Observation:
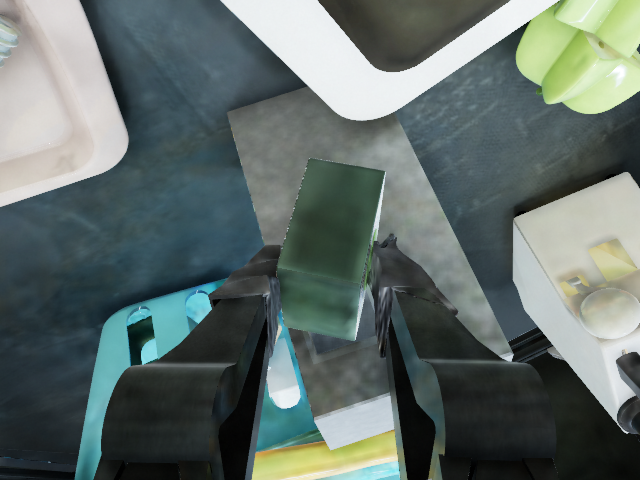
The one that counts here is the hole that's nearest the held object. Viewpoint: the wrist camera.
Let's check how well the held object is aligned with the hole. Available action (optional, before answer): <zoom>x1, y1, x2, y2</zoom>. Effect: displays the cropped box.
<zoom>240, 190, 450, 400</zoom>
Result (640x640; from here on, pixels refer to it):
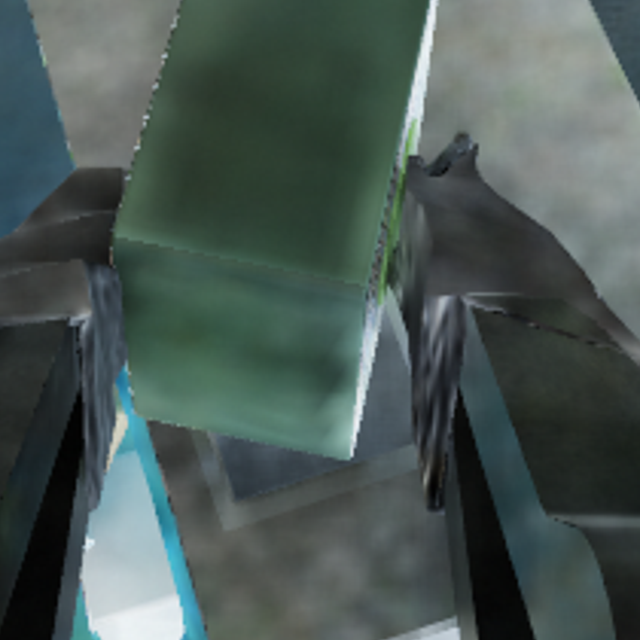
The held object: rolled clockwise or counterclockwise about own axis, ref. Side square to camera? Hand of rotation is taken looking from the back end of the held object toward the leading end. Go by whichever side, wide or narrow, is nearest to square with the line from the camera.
clockwise
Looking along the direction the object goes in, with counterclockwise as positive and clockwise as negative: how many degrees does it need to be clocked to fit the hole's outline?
29°
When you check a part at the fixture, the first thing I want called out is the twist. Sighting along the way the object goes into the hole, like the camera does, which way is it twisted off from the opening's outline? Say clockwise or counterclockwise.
clockwise
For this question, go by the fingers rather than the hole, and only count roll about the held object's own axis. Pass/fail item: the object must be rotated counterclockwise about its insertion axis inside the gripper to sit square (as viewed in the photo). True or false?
True
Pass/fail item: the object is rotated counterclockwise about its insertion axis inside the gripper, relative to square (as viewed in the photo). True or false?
False
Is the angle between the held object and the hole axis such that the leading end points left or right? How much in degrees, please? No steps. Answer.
7° left
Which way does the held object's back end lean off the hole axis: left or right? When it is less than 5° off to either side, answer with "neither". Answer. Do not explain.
right
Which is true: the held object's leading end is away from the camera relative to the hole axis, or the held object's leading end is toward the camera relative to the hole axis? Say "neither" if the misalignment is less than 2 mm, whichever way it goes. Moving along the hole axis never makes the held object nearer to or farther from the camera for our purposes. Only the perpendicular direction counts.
neither
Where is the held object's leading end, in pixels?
(282, 279)
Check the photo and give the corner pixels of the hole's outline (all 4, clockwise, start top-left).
(133, 190), (335, 124), (451, 431), (228, 504)
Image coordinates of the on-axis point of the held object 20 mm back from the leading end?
(283, 181)
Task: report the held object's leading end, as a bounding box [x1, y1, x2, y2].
[134, 110, 417, 467]
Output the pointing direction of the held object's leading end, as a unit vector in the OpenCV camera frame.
[0.01, 0.52, 0.86]
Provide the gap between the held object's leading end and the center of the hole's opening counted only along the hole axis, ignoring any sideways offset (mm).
5.3
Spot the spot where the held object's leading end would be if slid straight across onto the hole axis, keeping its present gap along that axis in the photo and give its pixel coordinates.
(278, 282)
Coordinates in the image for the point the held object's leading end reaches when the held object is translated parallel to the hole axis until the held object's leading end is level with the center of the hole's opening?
(288, 301)
